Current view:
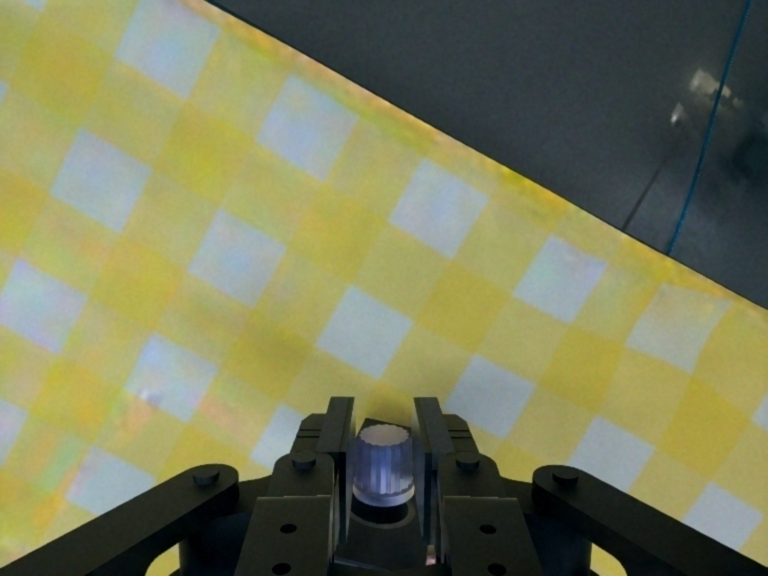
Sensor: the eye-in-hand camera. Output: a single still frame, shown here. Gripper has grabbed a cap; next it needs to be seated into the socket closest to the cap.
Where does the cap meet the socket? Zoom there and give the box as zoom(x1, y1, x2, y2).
zoom(300, 380, 490, 570)
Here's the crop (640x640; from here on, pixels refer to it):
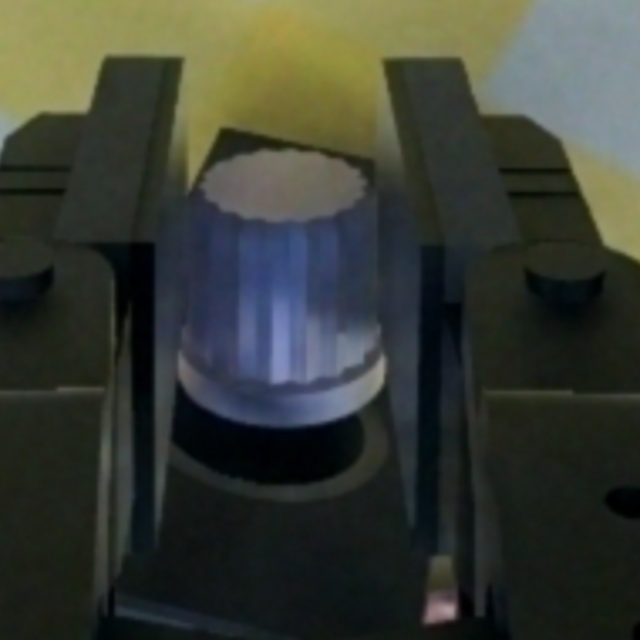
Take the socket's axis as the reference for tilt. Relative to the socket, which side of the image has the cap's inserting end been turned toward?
Right
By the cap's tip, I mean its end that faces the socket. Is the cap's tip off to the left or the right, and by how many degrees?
The right, 9°
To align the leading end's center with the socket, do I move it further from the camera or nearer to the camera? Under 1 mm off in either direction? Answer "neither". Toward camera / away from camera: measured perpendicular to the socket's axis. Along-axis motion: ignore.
further
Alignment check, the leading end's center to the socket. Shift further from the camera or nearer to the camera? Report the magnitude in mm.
further, 2.8 mm
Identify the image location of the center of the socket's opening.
(261, 420)
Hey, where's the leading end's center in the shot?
(281, 368)
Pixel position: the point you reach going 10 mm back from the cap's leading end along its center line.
(282, 256)
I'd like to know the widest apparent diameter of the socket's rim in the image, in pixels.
212 px
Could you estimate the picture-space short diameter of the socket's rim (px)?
118 px
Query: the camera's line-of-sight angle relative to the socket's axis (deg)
59 deg
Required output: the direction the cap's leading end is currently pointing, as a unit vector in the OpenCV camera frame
[-0.01, 0.98, 0.18]
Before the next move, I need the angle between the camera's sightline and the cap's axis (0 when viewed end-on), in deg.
60 deg
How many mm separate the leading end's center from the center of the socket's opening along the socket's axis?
6.7 mm
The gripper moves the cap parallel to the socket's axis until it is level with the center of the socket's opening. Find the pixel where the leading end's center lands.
(268, 441)
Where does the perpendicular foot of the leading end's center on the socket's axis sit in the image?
(274, 348)
